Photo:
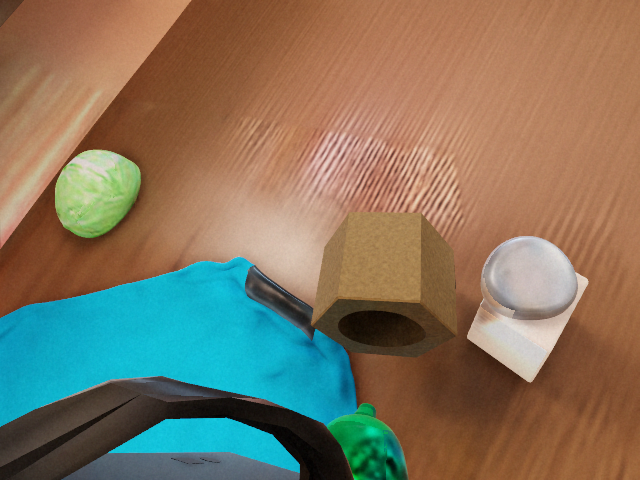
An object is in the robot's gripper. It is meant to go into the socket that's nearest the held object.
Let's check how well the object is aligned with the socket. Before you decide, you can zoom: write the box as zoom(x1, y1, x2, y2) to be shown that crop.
zoom(220, 180, 520, 480)
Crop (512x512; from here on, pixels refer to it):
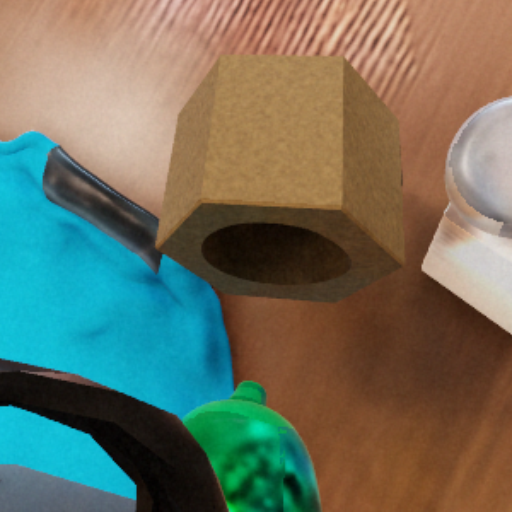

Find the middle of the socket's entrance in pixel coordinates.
(275,257)

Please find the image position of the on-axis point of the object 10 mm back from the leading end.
(244,445)

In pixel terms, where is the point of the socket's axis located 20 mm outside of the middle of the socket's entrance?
(268,359)

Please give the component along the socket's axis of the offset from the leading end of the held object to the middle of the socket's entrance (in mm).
26

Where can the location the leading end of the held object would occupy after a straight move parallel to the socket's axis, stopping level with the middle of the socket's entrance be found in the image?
(263,246)

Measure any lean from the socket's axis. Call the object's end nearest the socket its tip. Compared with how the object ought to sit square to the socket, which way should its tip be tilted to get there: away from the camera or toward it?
Away from the camera

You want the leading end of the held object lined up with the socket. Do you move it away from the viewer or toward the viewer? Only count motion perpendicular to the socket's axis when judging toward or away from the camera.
Away

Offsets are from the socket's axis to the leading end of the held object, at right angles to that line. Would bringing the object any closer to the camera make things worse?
Yes

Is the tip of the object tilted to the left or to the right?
The tip is tilted to the right.

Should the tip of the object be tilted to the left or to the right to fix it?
The tip should be tilted to the left.
